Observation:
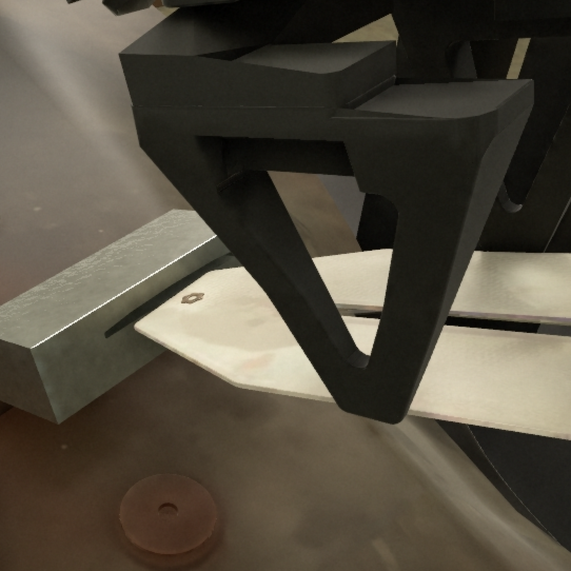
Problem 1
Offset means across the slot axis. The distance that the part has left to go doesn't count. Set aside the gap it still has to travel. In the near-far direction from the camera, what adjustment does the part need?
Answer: Move it farther from the camera.
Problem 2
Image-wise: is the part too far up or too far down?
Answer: Too far down
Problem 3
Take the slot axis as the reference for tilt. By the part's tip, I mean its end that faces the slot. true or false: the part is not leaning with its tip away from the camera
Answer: true
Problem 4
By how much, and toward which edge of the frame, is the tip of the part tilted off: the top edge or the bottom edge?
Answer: 6° toward the bottom edge
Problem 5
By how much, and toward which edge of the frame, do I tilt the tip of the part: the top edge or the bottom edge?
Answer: 6° toward the top edge
